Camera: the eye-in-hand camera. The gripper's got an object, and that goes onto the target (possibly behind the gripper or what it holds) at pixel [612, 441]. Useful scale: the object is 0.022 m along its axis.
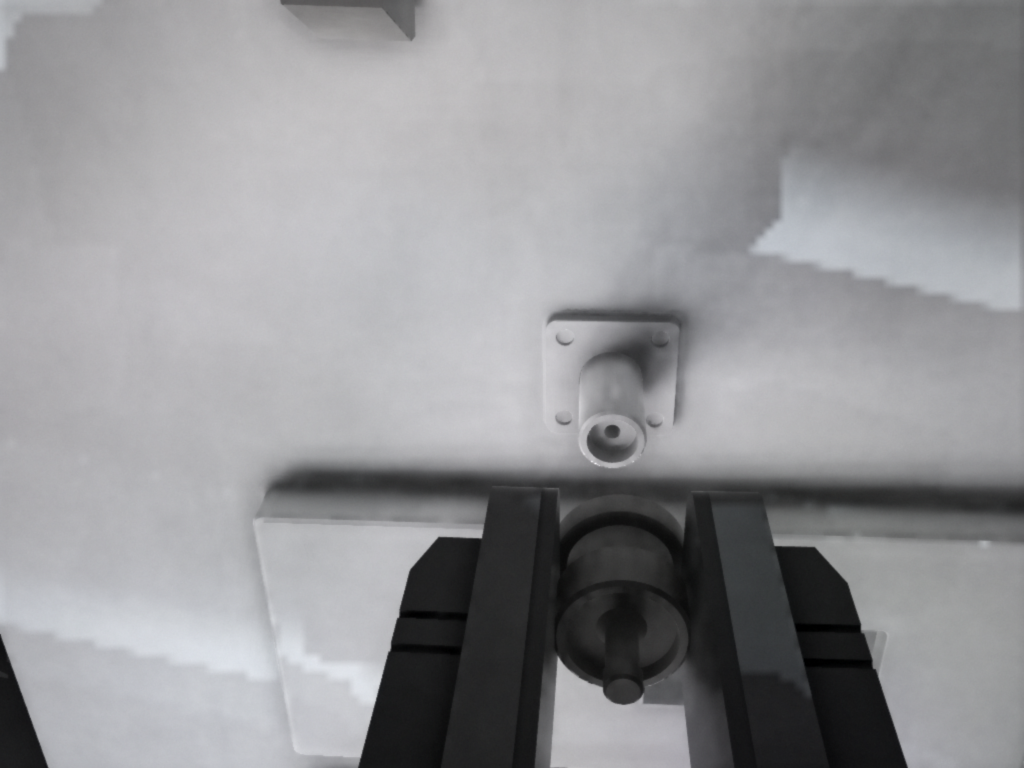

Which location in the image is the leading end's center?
(619, 548)
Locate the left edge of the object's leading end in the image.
(552, 549)
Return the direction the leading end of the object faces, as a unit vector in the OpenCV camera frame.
[0.08, -0.44, 0.89]
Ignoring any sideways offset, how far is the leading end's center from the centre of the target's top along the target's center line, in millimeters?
15.0 mm
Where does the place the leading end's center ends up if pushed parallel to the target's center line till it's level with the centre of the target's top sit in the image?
(616, 470)
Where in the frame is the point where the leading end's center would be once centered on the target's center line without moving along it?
(614, 517)
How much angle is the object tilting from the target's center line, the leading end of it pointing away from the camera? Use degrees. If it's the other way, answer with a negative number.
4
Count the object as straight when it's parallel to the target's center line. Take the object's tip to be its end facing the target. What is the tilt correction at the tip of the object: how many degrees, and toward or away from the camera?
4° toward the camera
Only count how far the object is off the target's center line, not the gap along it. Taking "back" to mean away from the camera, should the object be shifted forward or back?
forward
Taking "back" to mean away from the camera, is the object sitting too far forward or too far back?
too far back
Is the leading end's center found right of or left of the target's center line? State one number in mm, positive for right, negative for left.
0.5
